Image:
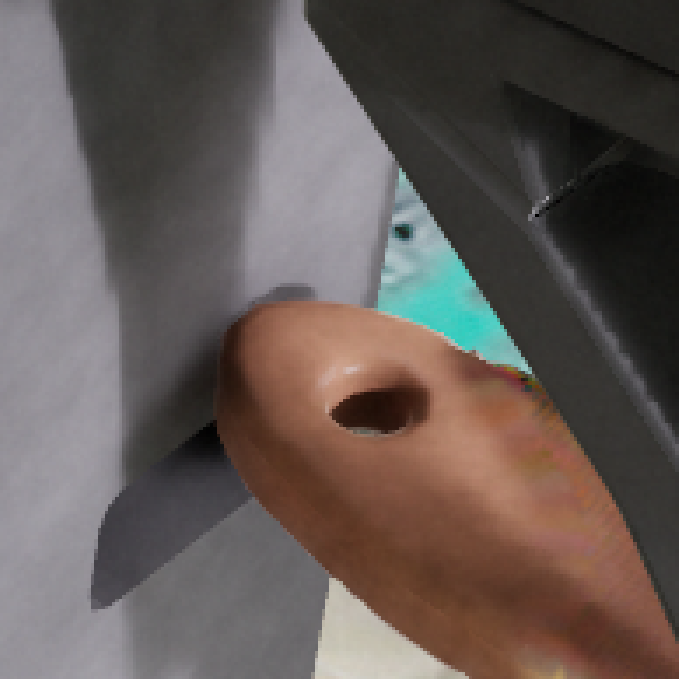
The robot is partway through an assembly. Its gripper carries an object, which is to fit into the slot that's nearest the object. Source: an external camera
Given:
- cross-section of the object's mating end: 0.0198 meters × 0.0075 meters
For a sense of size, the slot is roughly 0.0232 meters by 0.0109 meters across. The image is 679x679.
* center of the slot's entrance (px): (207, 478)
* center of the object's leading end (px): (233, 345)
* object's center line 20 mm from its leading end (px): (476, 504)
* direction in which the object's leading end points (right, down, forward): [-0.79, -0.52, 0.33]
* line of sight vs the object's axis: 67 degrees
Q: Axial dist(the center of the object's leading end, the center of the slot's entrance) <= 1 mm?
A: yes
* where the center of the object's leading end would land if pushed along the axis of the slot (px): (230, 343)
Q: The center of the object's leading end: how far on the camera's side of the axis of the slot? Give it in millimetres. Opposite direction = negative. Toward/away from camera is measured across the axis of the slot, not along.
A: 8.6
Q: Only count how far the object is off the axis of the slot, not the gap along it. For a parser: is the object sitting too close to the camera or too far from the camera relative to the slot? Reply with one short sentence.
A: It is too close to the camera.
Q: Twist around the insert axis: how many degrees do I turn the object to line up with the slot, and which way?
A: 5°, clockwise
